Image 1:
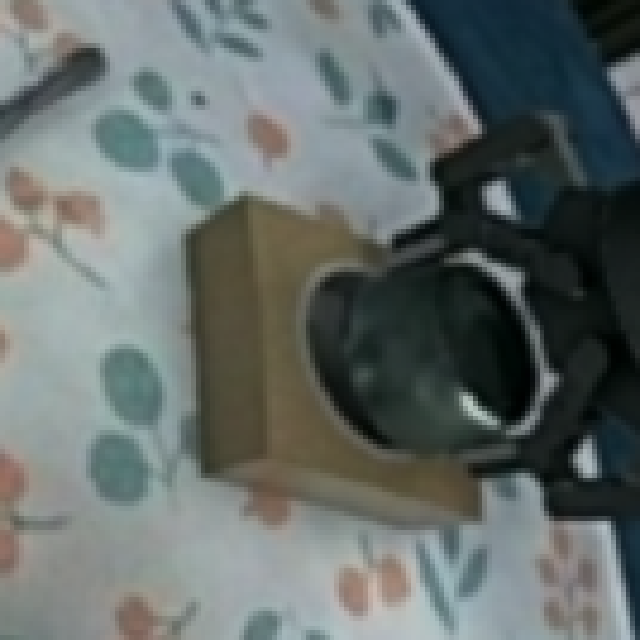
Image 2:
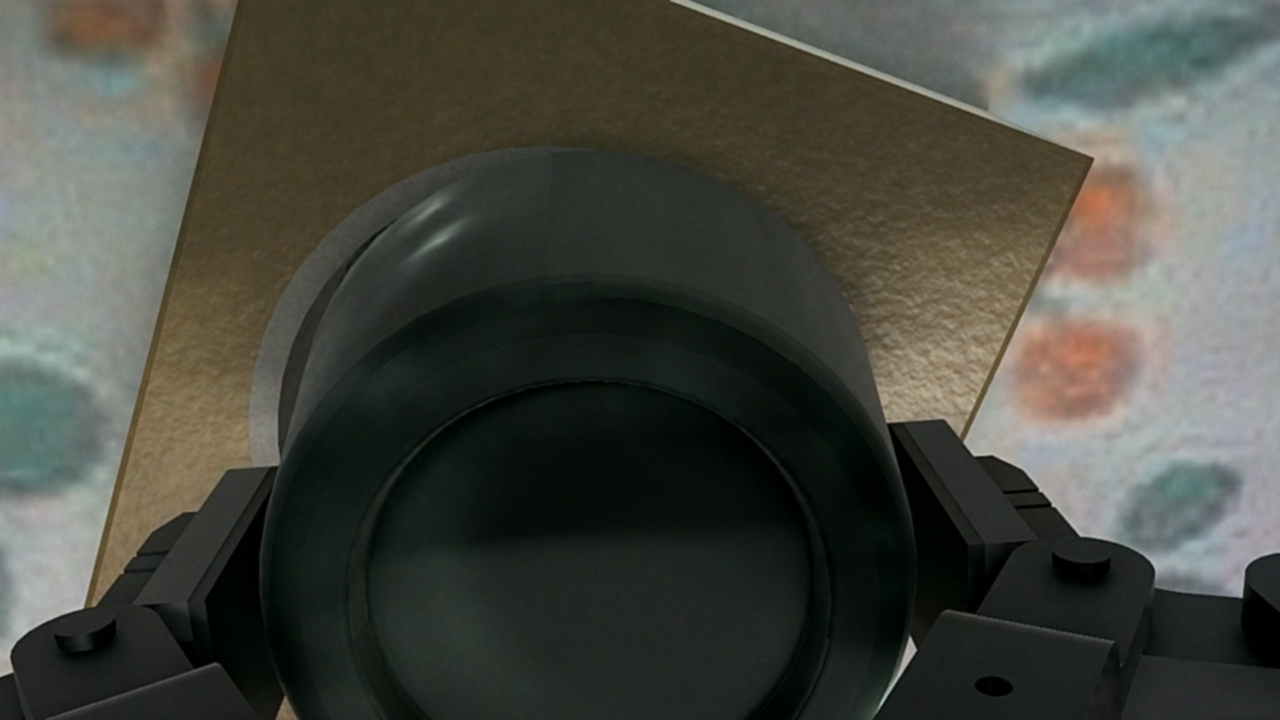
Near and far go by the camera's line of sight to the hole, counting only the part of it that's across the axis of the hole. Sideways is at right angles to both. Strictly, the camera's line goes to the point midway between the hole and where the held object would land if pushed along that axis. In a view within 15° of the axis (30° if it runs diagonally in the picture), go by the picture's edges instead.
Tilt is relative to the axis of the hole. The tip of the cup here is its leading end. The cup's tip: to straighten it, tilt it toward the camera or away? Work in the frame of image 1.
Away, by 2°.

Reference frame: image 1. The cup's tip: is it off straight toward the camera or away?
Toward, by 2°.

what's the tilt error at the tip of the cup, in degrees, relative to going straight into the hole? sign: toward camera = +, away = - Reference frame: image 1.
+2°

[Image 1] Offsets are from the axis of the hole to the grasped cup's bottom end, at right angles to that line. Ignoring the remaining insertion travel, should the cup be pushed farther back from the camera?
No.

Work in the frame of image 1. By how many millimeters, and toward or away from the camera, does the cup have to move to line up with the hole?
5 mm toward the camera.

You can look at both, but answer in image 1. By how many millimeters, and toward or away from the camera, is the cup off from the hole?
5 mm away from the camera.

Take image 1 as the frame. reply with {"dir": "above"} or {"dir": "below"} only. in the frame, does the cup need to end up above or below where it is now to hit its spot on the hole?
{"dir": "above"}
